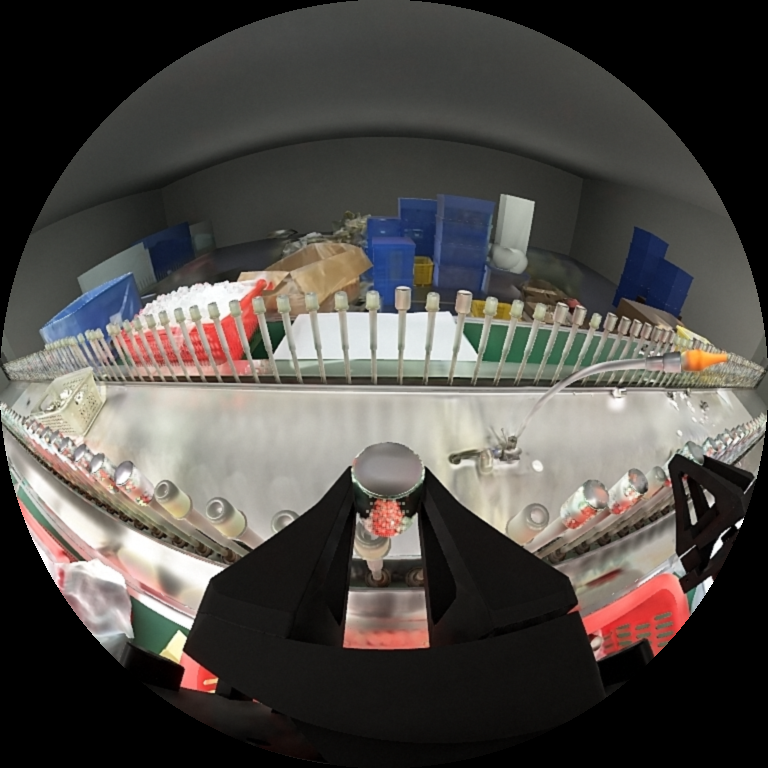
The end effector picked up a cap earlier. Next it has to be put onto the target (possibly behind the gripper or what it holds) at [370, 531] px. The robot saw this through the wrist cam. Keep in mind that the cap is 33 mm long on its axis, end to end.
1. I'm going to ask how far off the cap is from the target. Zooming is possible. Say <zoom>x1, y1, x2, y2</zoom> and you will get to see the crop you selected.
<zoom>320, 440, 470, 590</zoom>
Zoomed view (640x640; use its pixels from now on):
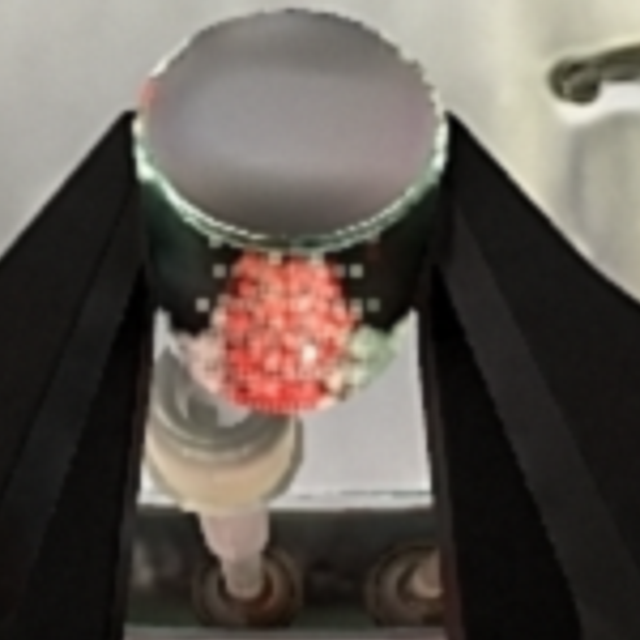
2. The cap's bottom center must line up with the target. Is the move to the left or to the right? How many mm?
Left, 8.5 mm
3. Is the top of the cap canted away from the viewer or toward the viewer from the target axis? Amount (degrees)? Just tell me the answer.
Away, 7°
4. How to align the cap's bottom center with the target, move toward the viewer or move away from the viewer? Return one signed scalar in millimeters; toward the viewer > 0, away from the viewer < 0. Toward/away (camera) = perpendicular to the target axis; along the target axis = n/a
-0.7
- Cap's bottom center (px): (285, 300)
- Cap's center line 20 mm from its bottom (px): (288, 197)
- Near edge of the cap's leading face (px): (293, 412)
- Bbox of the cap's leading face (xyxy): [160, 199, 410, 413]
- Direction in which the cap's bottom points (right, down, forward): [-0.01, 0.82, 0.57]
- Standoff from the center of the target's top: 34.9 mm
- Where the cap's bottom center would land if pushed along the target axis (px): (281, 393)
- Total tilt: 7°
